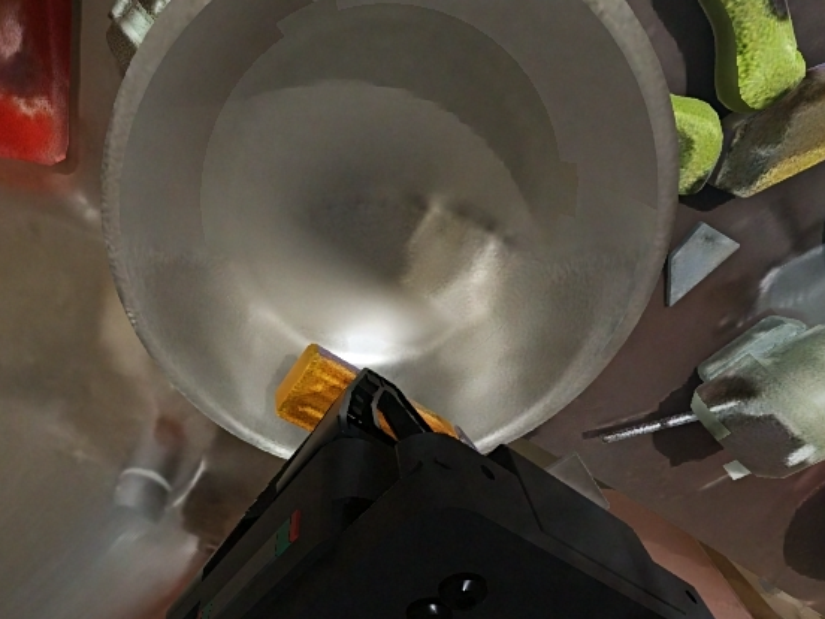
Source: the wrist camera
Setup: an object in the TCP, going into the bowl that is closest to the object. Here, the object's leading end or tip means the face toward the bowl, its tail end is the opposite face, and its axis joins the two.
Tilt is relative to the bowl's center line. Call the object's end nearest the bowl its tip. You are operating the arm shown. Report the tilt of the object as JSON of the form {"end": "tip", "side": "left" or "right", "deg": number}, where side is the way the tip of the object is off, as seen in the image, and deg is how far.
{"end": "tip", "side": "left", "deg": 10}
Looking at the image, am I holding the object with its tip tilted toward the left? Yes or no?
Yes
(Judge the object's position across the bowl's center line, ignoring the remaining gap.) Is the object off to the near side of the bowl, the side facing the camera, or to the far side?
far
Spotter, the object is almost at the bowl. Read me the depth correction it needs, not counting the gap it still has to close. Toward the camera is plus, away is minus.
+45.2 mm
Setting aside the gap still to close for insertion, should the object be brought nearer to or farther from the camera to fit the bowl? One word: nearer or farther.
nearer
